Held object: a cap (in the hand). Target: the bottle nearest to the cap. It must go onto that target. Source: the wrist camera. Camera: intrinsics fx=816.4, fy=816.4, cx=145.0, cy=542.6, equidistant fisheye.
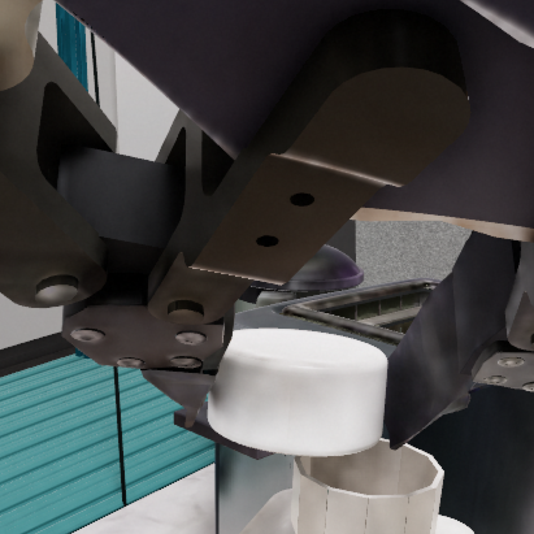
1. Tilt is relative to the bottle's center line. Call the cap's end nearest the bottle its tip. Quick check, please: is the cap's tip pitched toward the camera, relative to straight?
Yes
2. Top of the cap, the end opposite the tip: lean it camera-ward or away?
Camera-ward
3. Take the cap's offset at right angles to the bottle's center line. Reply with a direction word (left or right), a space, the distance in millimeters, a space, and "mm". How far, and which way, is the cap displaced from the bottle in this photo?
left 18.7 mm
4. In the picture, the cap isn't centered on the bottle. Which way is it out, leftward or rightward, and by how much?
Leftward, 18.7 mm
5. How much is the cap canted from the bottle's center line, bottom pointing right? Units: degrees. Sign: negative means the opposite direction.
-3
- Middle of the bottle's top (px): (369, 464)
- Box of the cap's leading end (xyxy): [207, 403, 380, 458]
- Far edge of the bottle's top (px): (368, 436)
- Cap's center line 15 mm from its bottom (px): (299, 367)
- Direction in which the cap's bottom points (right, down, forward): [-0.03, 0.90, 0.44]
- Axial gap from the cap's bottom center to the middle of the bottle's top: 8.2 mm
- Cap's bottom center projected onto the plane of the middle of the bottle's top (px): (293, 459)
